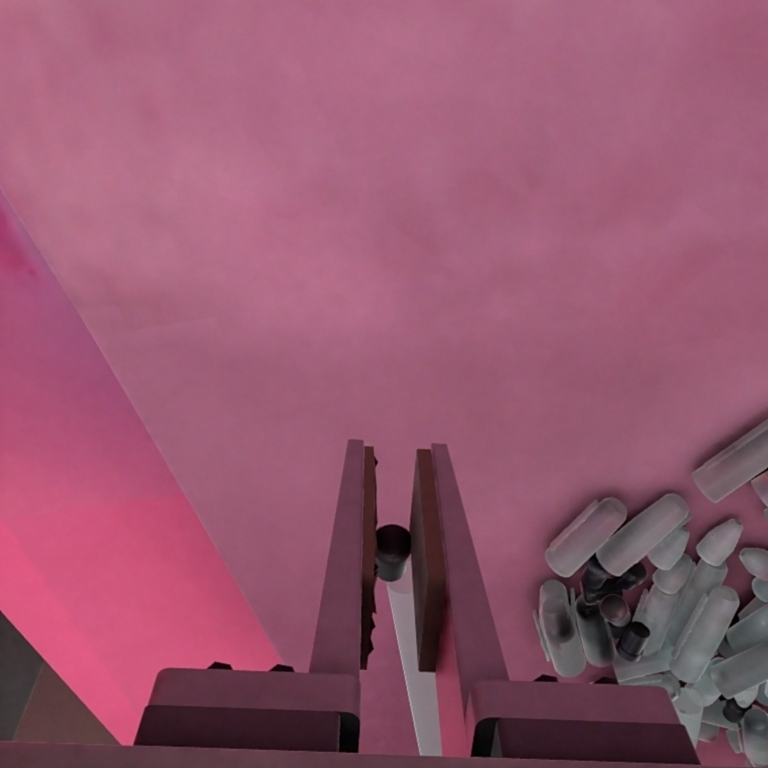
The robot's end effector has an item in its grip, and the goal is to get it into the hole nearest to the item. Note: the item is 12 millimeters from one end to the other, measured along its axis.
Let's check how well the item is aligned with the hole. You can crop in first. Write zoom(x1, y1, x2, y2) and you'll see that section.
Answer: zoom(310, 500, 440, 630)
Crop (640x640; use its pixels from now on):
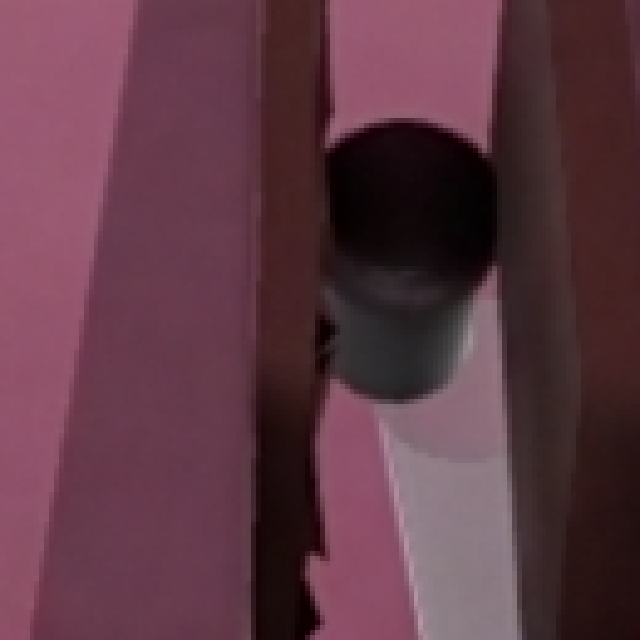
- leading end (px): [392, 333]
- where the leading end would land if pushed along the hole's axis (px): [401, 378]
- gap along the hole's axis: 3.0 mm

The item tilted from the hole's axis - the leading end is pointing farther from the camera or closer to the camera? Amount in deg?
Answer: farther, 13°

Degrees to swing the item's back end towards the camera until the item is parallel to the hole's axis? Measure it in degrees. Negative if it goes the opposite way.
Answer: -13
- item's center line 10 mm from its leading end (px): [404, 214]

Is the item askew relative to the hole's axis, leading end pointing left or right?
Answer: left

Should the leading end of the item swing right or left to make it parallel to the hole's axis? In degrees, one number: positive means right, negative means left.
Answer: 8
